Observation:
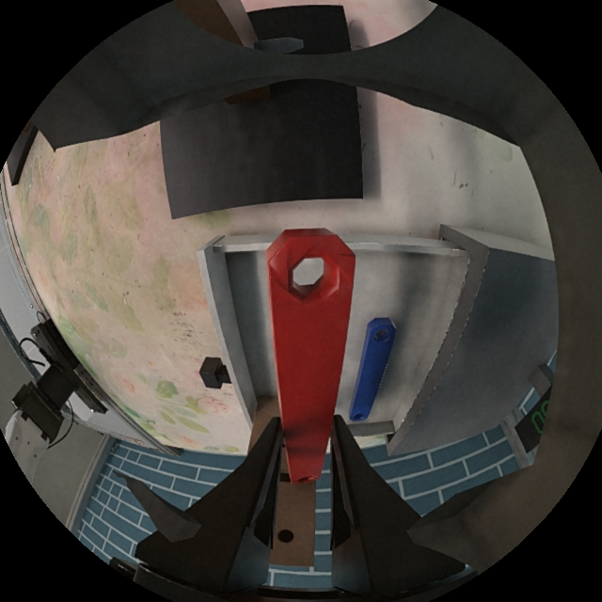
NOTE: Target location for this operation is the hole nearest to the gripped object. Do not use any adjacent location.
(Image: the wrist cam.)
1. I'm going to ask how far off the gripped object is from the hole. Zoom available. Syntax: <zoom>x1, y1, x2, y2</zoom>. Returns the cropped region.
<zoom>250, 400, 360, 510</zoom>
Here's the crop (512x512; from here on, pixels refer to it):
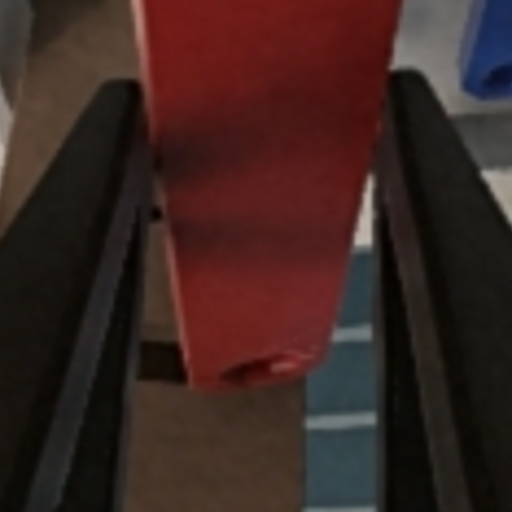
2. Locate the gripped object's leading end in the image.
[252, 361]
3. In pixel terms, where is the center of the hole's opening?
[185, 354]
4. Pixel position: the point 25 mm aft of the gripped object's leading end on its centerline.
[254, 311]
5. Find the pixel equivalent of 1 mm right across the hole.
6.3
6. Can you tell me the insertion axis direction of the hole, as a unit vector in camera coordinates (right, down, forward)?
[0.02, 0.87, 0.50]
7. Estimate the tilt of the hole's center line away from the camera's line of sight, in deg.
16
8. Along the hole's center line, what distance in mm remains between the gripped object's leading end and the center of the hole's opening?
Can't tell exactly from this far: about 4 to 23 mm. A closer look would help.
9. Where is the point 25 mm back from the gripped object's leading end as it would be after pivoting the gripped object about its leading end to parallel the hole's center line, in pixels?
[250, 316]
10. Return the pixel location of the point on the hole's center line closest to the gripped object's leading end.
[182, 343]
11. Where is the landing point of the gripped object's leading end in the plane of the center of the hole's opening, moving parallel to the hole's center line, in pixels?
[253, 371]
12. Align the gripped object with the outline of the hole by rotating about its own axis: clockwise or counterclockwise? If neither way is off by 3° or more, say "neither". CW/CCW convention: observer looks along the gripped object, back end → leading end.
Clockwise
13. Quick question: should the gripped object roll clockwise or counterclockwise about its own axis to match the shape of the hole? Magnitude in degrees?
15° clockwise
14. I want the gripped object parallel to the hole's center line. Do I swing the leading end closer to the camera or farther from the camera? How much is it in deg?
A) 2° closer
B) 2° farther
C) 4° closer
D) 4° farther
B
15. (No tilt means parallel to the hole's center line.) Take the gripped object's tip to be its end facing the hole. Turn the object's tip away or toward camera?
away
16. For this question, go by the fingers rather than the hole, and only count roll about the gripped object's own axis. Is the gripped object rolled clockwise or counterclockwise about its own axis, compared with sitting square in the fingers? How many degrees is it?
15° counterclockwise
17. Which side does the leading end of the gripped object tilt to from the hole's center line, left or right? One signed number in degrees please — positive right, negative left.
-1
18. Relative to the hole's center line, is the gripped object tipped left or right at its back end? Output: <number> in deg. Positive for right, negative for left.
1
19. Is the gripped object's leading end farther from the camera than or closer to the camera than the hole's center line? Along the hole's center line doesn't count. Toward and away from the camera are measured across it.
Closer
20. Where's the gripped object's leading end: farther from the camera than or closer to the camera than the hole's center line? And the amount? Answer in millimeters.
5 mm closer
